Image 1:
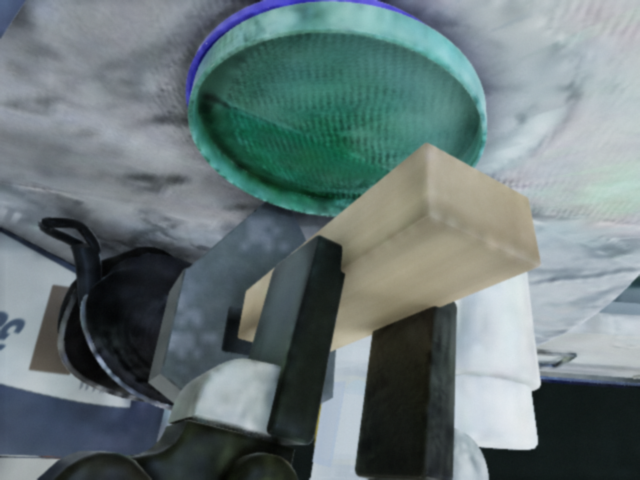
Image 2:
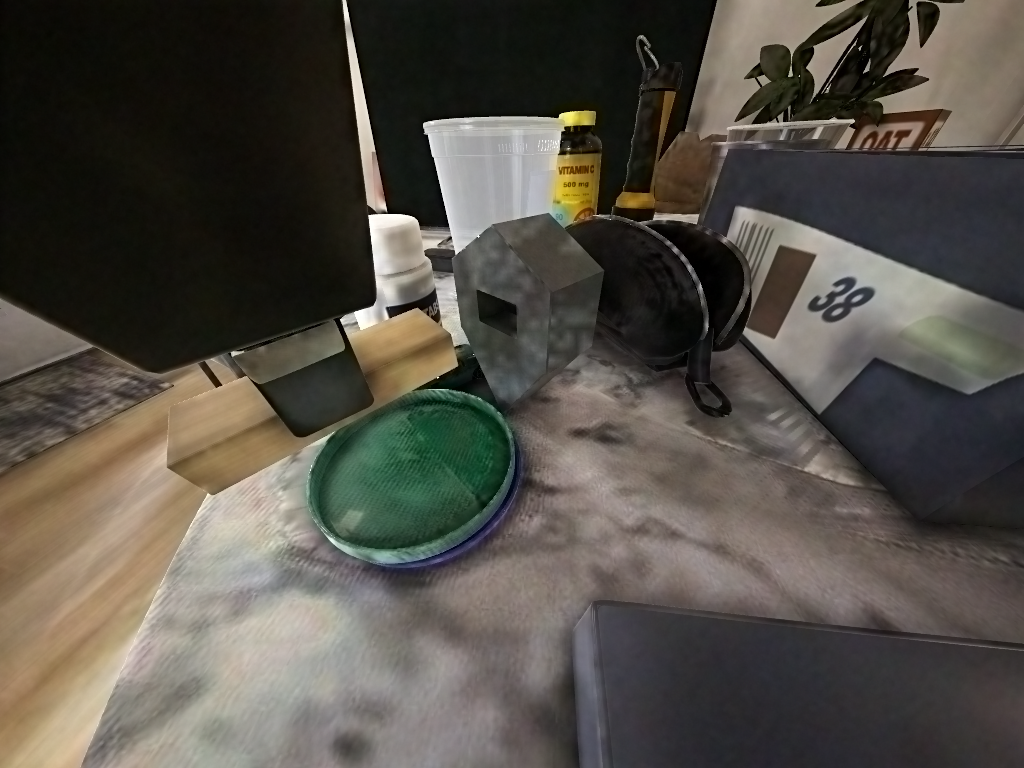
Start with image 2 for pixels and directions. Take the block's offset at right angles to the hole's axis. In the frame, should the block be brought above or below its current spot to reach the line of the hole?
Below
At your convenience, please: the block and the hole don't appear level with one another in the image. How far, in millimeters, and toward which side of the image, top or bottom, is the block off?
Toward the top, 0.7 mm
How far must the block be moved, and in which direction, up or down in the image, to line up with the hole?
0.7 mm down
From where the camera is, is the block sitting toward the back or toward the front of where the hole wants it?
front
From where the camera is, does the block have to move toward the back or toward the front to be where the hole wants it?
back
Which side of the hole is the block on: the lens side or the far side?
the lens side
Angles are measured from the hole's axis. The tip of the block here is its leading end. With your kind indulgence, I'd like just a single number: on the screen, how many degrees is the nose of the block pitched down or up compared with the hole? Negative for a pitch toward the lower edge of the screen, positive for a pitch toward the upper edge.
+2°
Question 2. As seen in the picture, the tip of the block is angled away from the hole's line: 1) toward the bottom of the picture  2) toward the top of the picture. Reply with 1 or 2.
2
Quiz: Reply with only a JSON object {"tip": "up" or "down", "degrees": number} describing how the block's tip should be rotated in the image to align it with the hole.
{"tip": "down", "degrees": 2}
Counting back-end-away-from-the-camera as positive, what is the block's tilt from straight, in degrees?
6 degrees
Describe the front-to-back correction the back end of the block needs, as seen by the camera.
Leaning toward the camera
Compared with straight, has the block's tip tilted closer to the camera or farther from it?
Closer to the camera.
